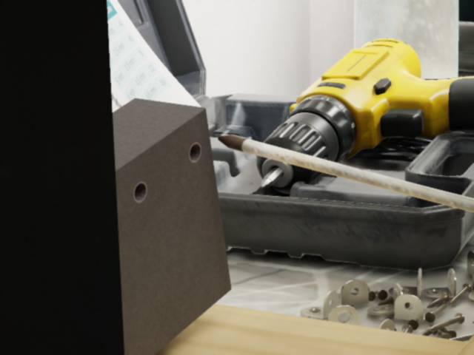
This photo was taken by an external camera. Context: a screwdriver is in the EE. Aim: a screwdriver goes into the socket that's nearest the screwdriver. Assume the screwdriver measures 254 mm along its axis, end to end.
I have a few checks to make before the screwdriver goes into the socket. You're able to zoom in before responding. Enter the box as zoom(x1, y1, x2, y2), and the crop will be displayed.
zoom(190, 90, 300, 200)
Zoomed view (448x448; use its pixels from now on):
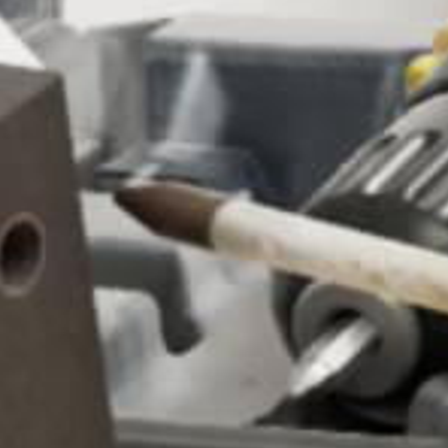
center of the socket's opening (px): [19, 254]
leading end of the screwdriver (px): [117, 196]
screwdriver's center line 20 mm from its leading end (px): [295, 240]
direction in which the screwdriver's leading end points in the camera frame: [-0.80, -0.21, 0.56]
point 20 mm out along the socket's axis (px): [203, 283]
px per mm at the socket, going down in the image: 11.0
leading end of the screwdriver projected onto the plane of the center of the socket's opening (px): [74, 190]

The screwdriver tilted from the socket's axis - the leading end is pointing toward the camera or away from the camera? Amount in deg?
away, 2 deg

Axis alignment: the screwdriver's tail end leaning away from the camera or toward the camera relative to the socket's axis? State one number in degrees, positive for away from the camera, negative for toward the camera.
-2

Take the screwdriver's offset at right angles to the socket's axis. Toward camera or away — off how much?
7.3 mm away from the camera.

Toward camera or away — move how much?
7.3 mm toward the camera.

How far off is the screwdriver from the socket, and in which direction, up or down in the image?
6.6 mm up

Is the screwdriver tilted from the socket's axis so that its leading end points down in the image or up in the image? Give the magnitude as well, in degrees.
up, 4 deg

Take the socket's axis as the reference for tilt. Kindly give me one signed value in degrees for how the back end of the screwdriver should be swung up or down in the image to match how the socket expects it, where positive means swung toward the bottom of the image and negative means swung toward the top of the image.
-4°
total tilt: 5 deg
